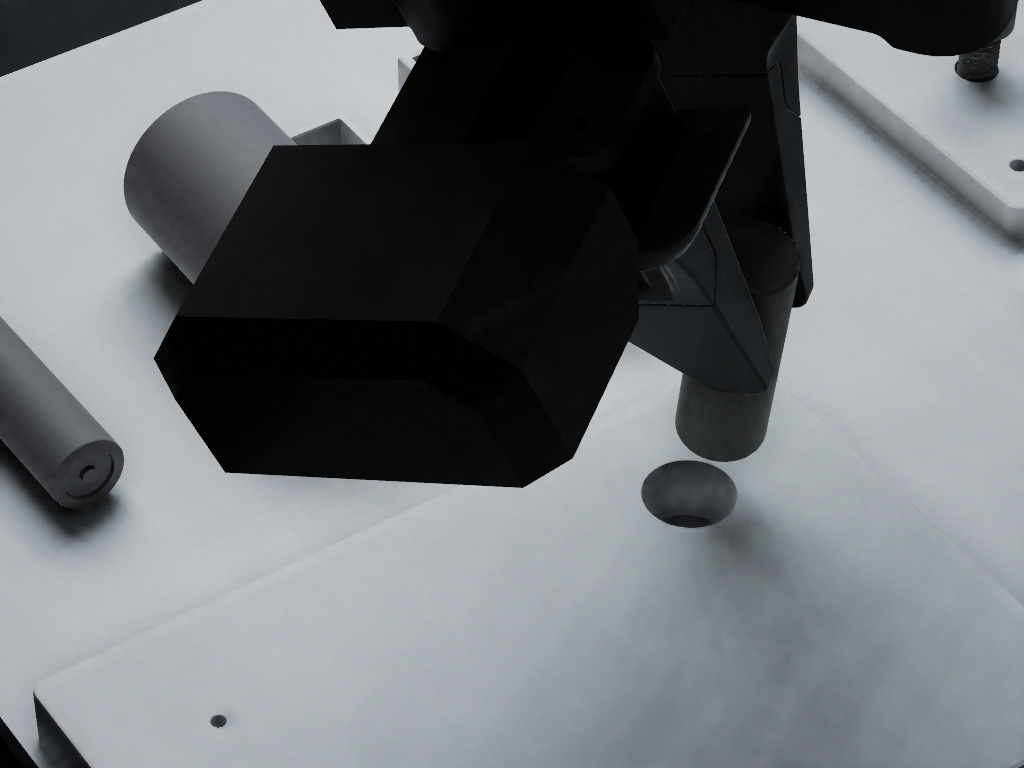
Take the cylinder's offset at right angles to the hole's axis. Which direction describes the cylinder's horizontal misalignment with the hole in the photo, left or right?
Right
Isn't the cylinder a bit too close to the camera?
No
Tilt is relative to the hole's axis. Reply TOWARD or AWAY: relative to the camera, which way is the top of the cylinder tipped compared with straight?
TOWARD
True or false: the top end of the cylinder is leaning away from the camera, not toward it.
False
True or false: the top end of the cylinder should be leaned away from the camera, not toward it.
True
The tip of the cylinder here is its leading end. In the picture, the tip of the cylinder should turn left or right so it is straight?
right
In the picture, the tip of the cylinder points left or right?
left
